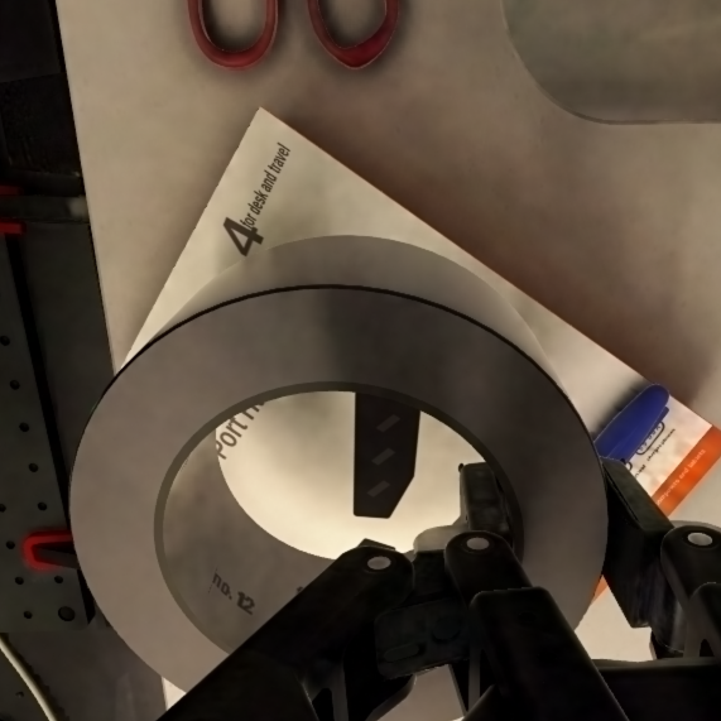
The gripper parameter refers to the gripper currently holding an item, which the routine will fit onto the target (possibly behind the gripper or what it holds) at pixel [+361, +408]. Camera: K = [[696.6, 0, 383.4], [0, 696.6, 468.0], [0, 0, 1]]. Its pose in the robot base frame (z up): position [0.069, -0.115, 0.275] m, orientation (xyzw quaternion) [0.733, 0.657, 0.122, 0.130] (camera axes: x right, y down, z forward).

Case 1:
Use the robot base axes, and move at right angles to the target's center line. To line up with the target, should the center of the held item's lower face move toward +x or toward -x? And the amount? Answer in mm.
+x, 1.8 mm

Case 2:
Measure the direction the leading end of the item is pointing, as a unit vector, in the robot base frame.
[-0.13, 0.04, -0.99]

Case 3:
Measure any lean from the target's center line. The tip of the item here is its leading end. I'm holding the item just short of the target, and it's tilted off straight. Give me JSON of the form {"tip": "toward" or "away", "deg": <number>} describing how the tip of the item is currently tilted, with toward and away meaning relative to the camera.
{"tip": "toward", "deg": 8}

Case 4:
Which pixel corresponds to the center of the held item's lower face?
[351, 450]

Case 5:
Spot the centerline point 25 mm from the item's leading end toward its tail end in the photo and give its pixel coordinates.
[346, 495]

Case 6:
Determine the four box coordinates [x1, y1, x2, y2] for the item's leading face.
[143, 235, 561, 611]

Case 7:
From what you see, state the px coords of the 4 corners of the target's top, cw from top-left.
[259, 103], [648, 377], [437, 639], [81, 438]

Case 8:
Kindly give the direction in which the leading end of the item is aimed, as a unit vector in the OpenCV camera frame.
[0.02, -0.48, 0.88]

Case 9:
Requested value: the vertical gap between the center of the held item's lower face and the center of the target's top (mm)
48.7 mm

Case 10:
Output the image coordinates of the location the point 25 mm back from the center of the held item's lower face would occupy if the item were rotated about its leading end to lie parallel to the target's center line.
[348, 483]

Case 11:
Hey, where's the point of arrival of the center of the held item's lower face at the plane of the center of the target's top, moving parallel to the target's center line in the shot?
[356, 404]
